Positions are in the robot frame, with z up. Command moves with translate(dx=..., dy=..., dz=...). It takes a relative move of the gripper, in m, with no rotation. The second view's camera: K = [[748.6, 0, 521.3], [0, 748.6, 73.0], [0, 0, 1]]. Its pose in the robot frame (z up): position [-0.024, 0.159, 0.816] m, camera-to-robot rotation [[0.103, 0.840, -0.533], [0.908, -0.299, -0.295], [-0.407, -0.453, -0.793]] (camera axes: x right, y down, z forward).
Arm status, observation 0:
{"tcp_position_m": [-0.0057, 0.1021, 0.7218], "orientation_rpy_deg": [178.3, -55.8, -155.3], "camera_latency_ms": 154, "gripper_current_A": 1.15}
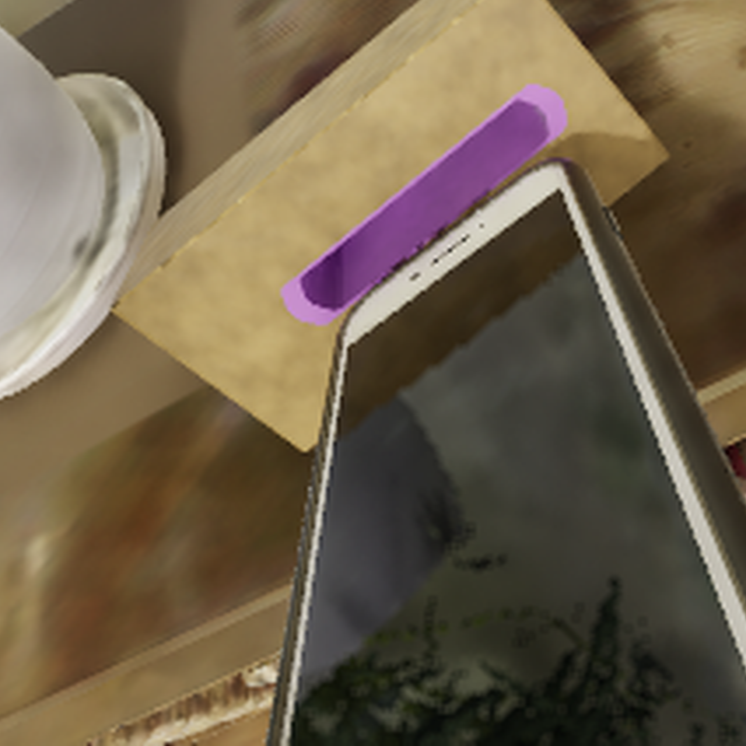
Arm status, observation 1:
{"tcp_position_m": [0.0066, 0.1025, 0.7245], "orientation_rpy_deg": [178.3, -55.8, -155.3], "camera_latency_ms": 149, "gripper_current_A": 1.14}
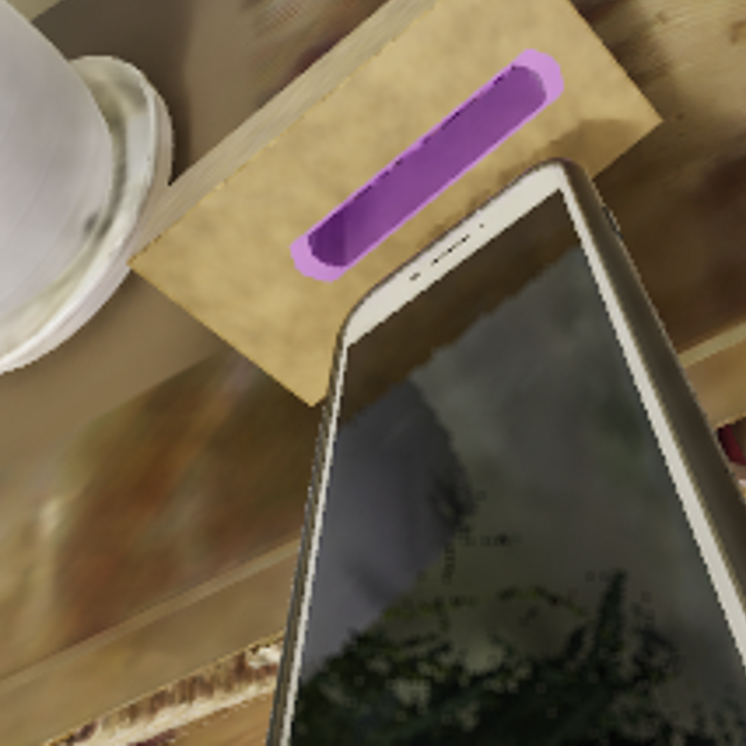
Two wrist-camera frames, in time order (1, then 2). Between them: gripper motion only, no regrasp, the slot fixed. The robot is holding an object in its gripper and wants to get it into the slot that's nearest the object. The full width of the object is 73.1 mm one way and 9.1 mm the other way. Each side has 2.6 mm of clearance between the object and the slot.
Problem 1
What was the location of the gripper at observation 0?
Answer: [-0.0057, 0.1021, 0.7218]
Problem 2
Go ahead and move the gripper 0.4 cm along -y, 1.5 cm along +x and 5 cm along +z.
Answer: translate(dx=0.0150, dy=-0.0040, dz=0.0500)
